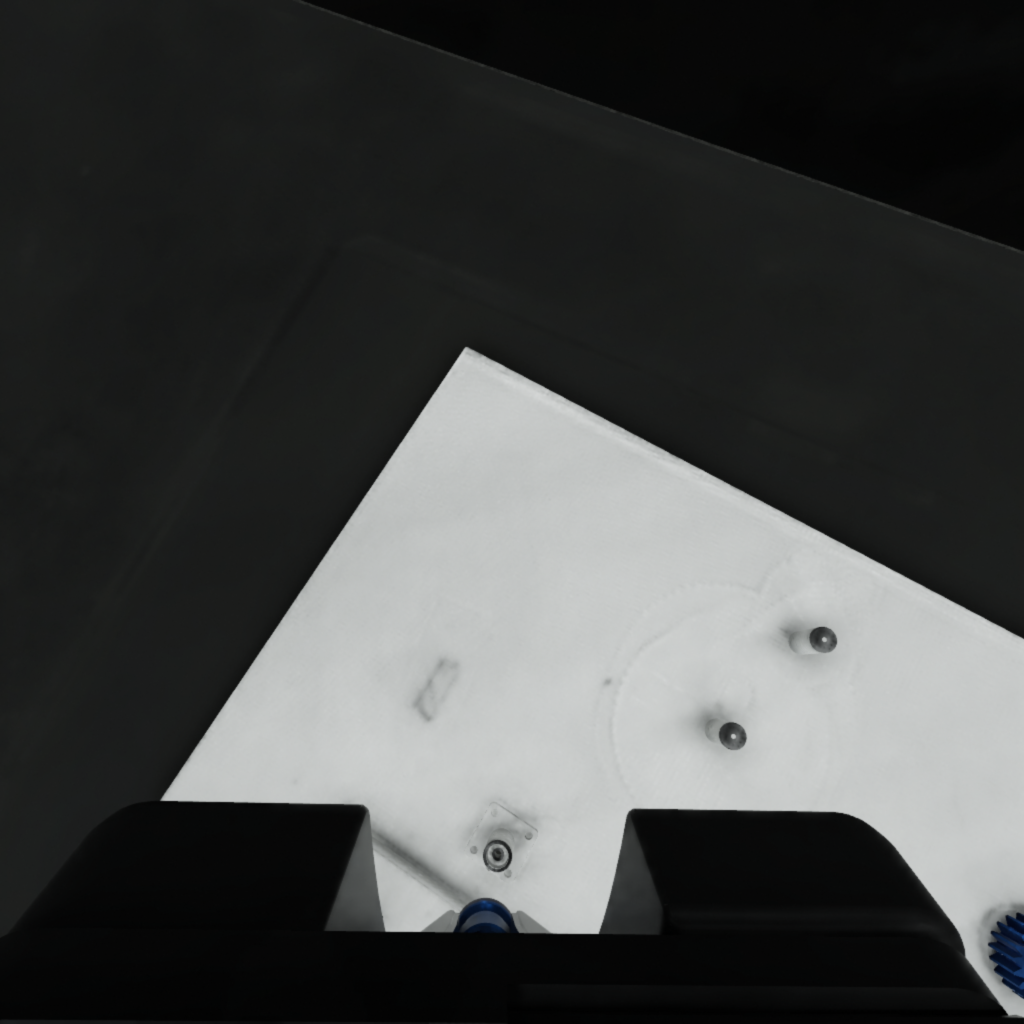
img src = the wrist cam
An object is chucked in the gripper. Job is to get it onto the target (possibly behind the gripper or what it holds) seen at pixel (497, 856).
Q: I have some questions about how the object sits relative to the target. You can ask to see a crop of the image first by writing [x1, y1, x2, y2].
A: [380, 780, 610, 1010]
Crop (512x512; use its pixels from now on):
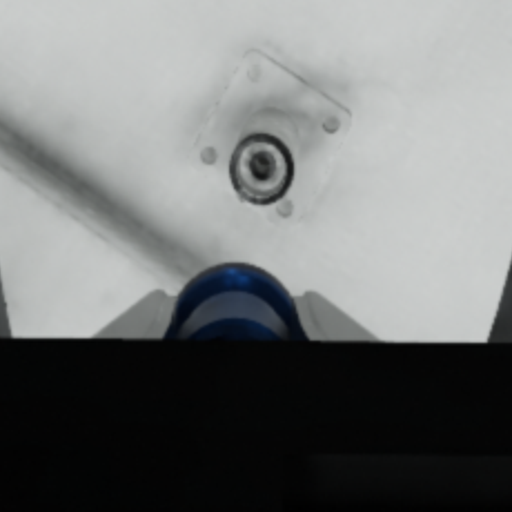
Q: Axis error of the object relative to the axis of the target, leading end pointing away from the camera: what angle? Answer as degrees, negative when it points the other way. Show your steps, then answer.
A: If it were straight, the object would be seen about 20° from end-on
It's seen about 19° from end-on
Its back end leans 20 - 19 = 1° towards the camera, so its leading end points away from the camera
Final answer: 1
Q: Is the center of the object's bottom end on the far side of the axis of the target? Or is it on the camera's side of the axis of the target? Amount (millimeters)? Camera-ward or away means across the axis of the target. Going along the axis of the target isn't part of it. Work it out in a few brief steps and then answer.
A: Leading end at (233, 338), target at (261, 170)
Gap along the axis ≈ 33.5 mm
Pushed straight on, it lands at (259, 234)
Its miss has a component of 61.8 px away from the camera
Scale that way ≈ 8.59 px/mm
Offset = 61.8 / 8.59 = 7.2 mm
Final answer: far side, 7.2 mm
